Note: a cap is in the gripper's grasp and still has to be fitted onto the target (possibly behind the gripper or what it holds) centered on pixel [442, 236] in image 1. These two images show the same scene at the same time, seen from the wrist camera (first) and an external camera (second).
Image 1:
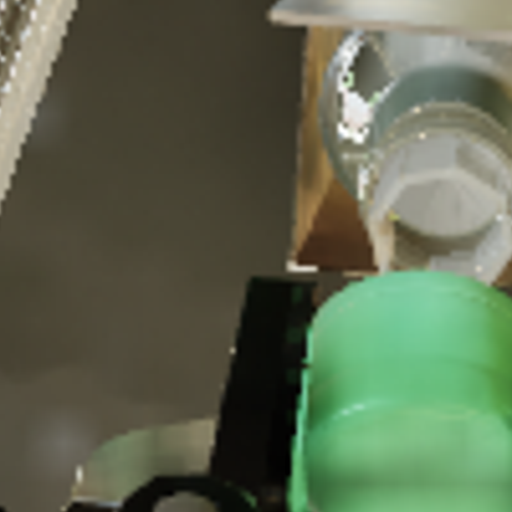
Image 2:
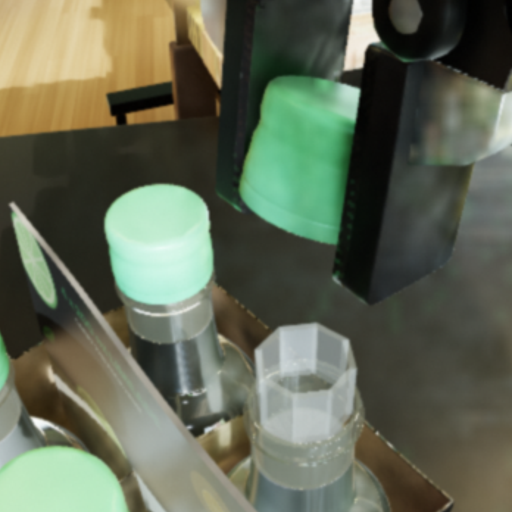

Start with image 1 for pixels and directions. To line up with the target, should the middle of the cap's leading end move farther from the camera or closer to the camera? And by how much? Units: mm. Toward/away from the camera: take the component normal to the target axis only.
0 mm

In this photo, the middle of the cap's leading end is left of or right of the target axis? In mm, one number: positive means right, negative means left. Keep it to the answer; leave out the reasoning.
-2

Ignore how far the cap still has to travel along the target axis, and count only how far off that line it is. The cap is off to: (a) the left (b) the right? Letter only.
a

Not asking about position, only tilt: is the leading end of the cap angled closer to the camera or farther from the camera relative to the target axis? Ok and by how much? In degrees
21.8 deg closer
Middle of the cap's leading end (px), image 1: (422, 351)
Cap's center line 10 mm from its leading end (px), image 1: (420, 421)
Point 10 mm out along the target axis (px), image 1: (441, 261)
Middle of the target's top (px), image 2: (305, 359)
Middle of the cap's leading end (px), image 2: (314, 208)
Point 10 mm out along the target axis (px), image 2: (306, 324)
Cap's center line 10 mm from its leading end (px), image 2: (332, 151)
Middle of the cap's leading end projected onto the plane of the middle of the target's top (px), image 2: (310, 364)
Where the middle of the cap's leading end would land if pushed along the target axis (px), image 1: (431, 235)

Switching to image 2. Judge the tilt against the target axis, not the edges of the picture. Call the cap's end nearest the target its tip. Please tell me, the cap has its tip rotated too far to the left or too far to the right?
Too far to the left.

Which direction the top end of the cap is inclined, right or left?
It is inclined to the right.
